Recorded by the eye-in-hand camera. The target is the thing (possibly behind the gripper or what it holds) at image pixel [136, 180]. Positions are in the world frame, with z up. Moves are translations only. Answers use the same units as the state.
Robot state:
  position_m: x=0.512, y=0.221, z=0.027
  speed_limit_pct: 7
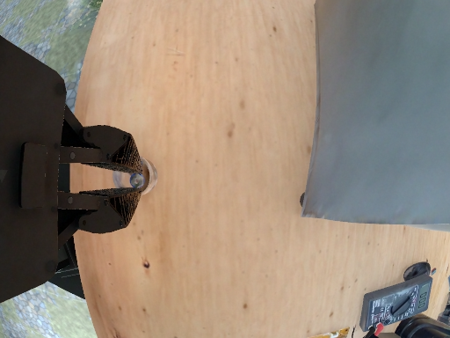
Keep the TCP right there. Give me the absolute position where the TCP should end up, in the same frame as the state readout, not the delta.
x=0.512, y=0.221, z=0.027
